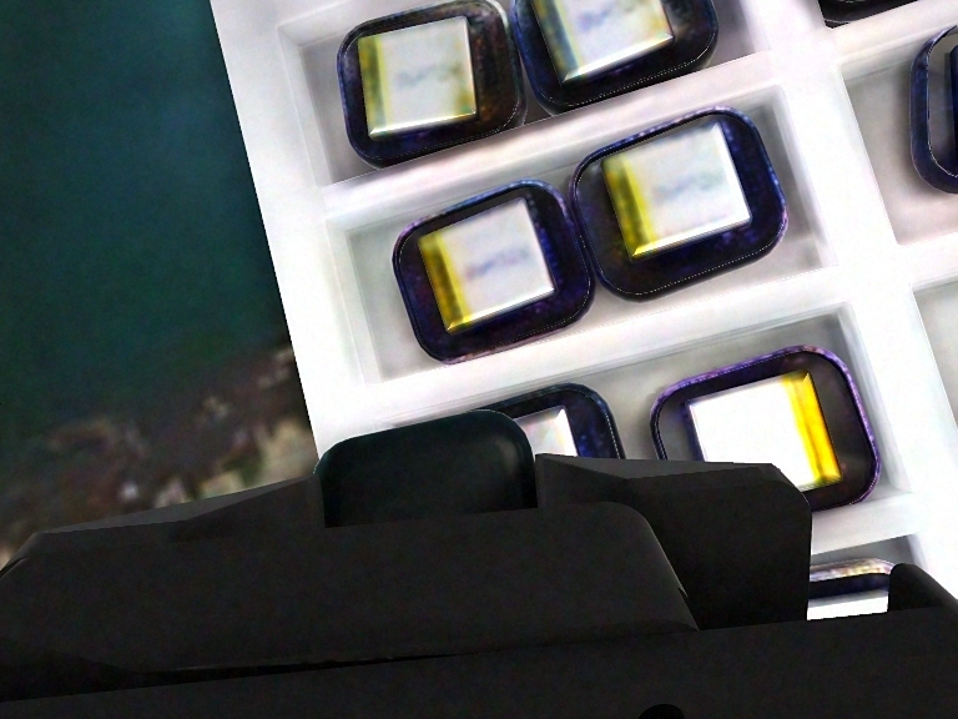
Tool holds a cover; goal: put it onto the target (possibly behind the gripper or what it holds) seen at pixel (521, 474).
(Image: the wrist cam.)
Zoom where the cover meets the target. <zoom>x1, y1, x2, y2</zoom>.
<zoom>300, 309, 710, 719</zoom>
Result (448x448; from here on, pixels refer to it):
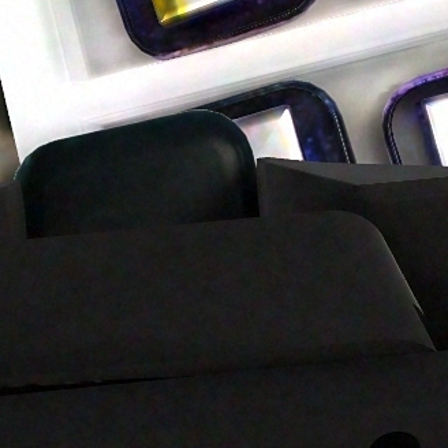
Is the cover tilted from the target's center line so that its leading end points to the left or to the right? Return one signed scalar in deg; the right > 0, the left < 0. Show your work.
Leading end at (143, 225)
10 mm back along its center line: (141, 227)
If it were straight, that would be at (129, 233)
The difference has a component of 11.8 px to the right
At about 5.48 px/mm, that's 11.8 / 5.48 = 2.2 mm
Its back end leans asin(2.2 / 10) = 13° that way, so its leading end points to the left
=> -13
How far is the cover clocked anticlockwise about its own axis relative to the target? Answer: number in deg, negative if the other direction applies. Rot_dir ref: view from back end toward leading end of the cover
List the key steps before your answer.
Across its leading end, its midline runs from (122, 125) to (165, 329)
Matched to the target, that would run from (116, 126) to (171, 328)
So it's rolled about 3° clockwise
=> -3
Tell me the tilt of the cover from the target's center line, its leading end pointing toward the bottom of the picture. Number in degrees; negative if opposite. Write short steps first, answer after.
Leading end at (143, 225)
10 mm back along its center line: (141, 227)
If it were straight, that would be at (129, 233)
The difference has a component of 5.4 px toward the top of the picture
At about 5.71 px/mm, that's 5.4 / 5.71 = 0.9 mm
Its back end leans asin(0.9 / 10) = 5° that way, so its leading end points toward the bottom of the picture
=> 5
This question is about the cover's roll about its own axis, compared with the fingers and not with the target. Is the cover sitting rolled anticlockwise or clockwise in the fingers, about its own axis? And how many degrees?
Anticlockwise, 7 degrees
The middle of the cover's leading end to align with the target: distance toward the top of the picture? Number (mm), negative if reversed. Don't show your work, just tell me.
6.0
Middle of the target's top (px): (241, 180)
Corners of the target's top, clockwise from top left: (162, 139), (288, 102), (324, 223), (196, 257)
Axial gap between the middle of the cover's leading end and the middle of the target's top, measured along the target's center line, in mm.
Unclear when looking along the axis: probably 20 to 41 mm. A side view would help.
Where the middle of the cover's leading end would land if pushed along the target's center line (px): (180, 207)
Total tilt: 14 degrees
